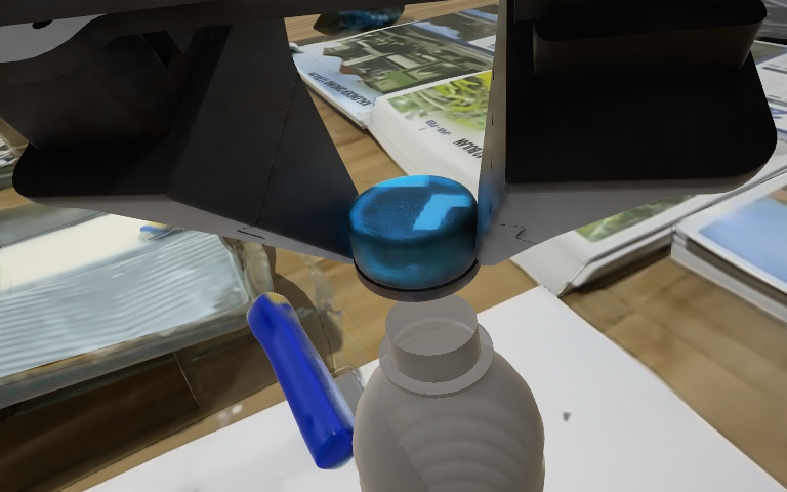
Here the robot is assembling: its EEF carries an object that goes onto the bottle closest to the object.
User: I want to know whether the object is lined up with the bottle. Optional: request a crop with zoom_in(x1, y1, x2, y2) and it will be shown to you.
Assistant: zoom_in(300, 150, 570, 420)
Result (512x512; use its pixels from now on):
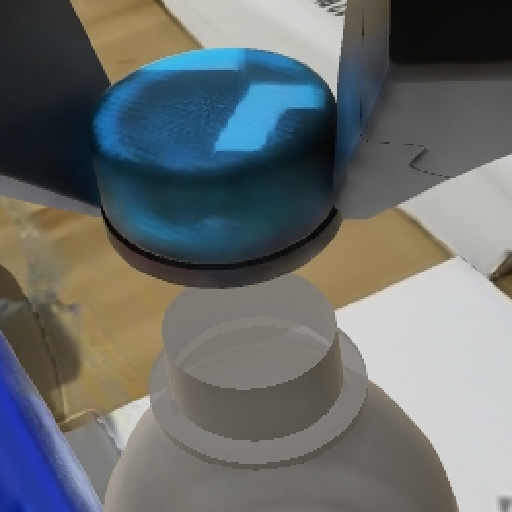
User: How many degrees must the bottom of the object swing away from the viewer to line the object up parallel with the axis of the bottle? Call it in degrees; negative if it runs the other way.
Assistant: -1
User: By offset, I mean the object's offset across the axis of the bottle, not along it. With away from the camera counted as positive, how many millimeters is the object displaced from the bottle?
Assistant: -2.4 mm
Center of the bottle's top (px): (247, 323)
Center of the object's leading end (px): (222, 206)
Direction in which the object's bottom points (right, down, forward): [0.12, 0.80, 0.59]
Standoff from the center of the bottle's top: 24.2 mm
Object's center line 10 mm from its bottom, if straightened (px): (216, 144)
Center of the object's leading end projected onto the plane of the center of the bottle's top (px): (237, 336)
